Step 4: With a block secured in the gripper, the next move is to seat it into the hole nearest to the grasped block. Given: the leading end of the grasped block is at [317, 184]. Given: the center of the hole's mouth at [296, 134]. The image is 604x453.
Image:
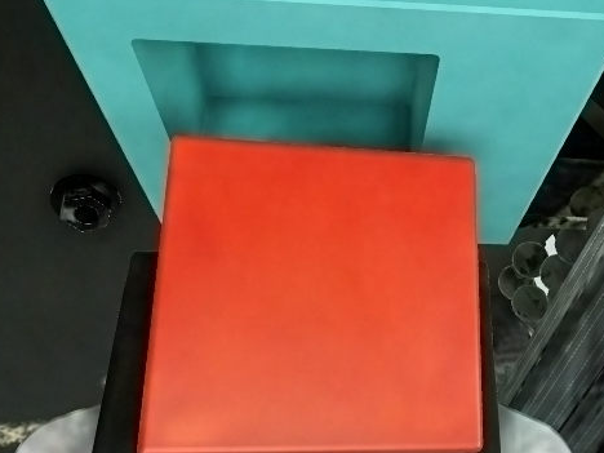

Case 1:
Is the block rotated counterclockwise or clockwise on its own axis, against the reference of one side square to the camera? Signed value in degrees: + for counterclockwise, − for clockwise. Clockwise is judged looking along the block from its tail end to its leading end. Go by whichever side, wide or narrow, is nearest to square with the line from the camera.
-4
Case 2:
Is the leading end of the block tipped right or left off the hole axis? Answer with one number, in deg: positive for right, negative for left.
-2
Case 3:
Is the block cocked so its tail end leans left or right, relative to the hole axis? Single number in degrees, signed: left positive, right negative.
-2
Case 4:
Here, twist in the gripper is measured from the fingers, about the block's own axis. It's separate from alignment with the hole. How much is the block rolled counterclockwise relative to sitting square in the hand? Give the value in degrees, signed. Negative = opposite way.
-6
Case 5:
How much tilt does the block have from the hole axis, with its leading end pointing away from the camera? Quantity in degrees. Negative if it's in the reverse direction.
-15
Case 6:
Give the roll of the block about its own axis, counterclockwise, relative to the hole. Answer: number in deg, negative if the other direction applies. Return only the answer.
-7
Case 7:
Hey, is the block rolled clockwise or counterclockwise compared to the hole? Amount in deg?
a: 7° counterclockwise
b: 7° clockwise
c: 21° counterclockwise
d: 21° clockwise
b
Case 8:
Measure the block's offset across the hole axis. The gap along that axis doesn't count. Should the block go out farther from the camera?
No
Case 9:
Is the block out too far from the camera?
Yes
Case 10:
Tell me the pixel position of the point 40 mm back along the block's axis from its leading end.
[308, 410]
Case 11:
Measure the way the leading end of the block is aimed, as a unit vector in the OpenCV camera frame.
[0.01, -0.96, 0.27]
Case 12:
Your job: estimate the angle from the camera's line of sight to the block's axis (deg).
74°
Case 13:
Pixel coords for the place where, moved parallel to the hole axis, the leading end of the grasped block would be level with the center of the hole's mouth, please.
[320, 147]
